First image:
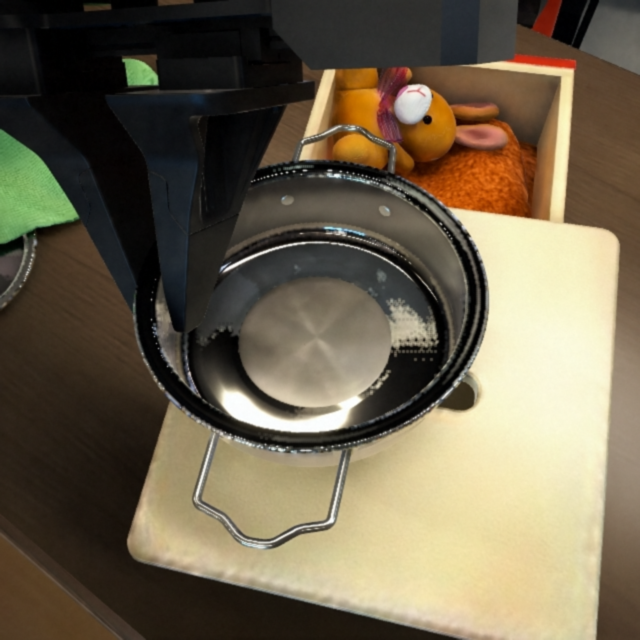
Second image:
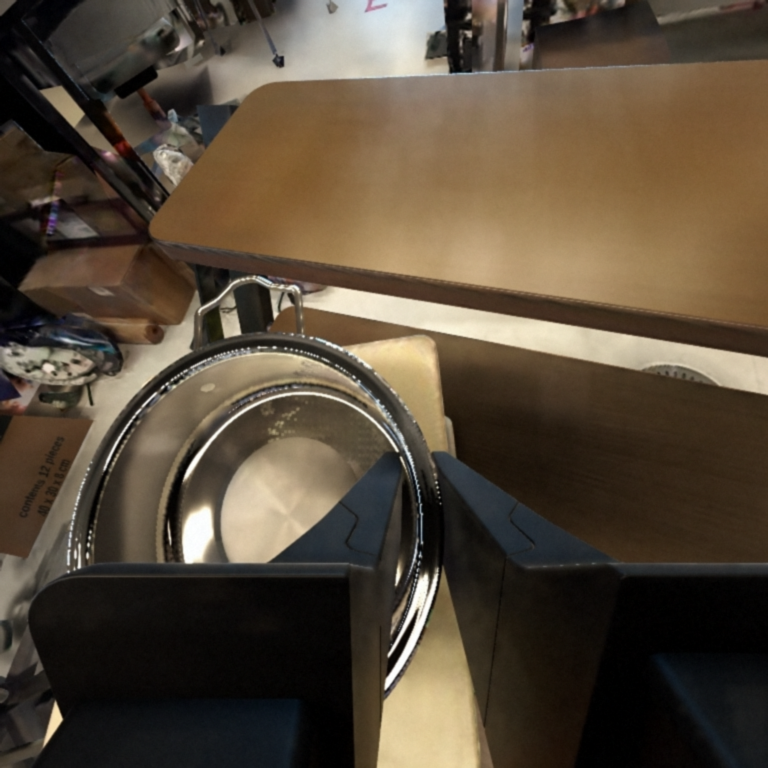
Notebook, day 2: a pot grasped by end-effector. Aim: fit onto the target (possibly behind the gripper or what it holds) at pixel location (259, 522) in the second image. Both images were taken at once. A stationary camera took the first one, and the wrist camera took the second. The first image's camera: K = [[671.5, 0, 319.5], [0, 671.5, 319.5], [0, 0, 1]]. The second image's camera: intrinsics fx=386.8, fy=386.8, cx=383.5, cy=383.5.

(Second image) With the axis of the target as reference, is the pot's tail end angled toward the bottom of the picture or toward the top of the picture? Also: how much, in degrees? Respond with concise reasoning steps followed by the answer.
Leading end at (291, 514)
30 mm back along its center line: (237, 520)
If it were straight, that would be at (239, 499)
The difference has a component of 21.7 px toward the bottom of the picture
At about 4.38 px/mm, that's 21.7 / 4.38 = 5.0 mm
Its tail end leans asin(5.0 / 30) = 10° that way, so its leading end points toward the top of the picture
=> down, 10 deg

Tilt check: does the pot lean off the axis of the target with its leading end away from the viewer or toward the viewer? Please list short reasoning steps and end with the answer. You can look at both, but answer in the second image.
If it were straight, the pot would be seen about 27° from end-on
It's seen about 25° from end-on
Its tail end leans 27 - 25 = 2° toward the viewer, so its leading end points away from the viewer
=> away

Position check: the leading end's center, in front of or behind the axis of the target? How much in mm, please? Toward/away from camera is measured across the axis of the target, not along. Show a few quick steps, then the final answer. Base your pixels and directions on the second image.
The second image: leading end at (291, 514), target at (259, 522)
The first image: leading end at (314, 339), target at (388, 380)
Let g be the gap along the axis, d the offset away from the second image's camera, and s the offset downward in the second image
s ≈ -5.0 mm
In the second image it looks -8.6 mm out along the axis: 0.5 g + 0.86 d + 0.03 s = -8.6
In the first image it looks -24.1 mm across the axis (right is positive): 0.92 d + 0.38 s = -24.1
Solving: g = 24.6 mm, d = -24.1 mm
=> in front, 24.1 mm
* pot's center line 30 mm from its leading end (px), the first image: (309, 284)
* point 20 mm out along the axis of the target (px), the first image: (389, 361)
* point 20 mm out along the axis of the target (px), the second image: (230, 516)
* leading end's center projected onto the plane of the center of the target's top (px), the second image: (319, 522)
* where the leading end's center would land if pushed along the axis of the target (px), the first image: (320, 364)
